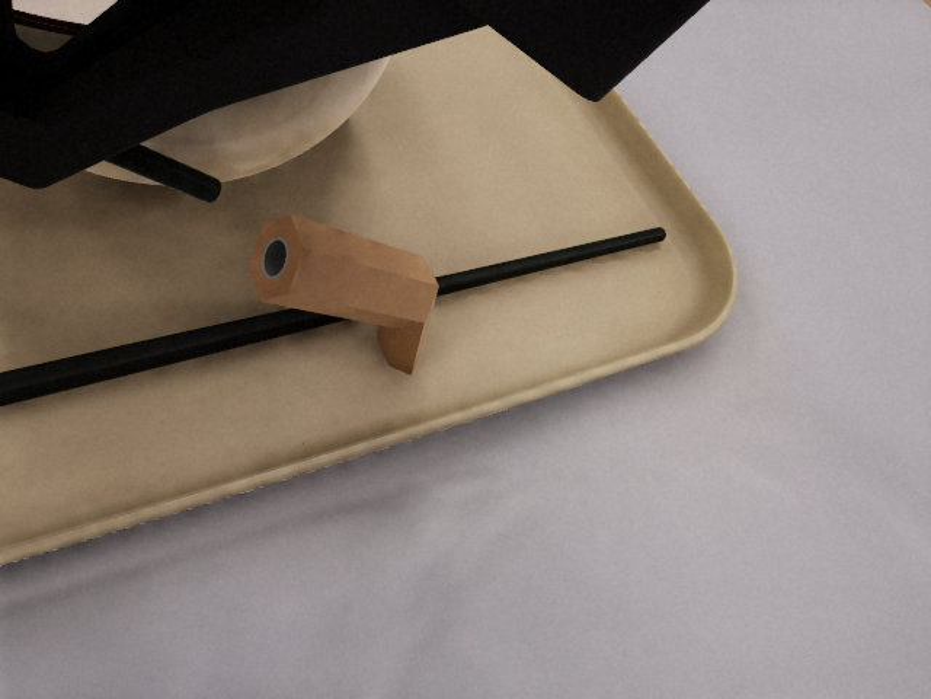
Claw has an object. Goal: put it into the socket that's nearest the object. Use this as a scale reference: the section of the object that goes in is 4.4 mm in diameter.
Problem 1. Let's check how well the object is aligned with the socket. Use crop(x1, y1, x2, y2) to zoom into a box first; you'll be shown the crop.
crop(120, 120, 380, 380)
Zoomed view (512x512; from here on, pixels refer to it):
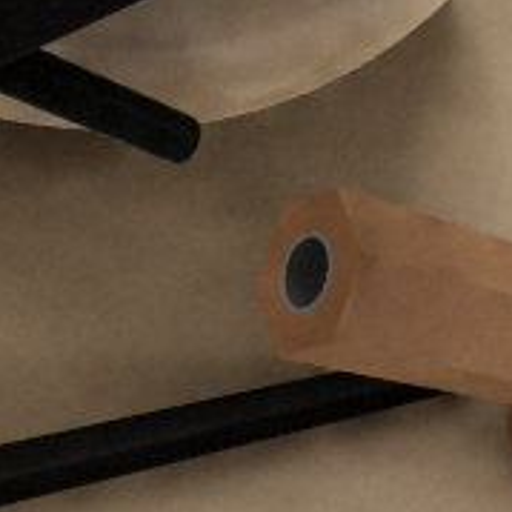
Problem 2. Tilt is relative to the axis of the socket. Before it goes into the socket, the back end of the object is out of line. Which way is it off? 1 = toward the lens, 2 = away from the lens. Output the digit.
2
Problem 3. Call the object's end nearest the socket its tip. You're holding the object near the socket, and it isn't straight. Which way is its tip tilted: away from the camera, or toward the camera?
toward
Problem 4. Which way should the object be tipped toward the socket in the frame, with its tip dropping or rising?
rising
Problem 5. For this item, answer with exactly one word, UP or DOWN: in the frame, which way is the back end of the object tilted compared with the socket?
UP
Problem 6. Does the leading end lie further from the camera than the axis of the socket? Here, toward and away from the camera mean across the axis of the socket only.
No
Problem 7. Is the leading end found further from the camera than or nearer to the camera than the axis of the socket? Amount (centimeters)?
Nearer, 0.1 cm
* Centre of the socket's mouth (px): [306, 272]
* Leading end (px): [193, 144]
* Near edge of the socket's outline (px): [326, 279]
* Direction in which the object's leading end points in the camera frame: [0.72, 0.26, 0.65]
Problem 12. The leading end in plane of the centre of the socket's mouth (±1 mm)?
No
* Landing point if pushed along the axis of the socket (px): [333, 188]
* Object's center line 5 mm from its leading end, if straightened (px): [138, 127]
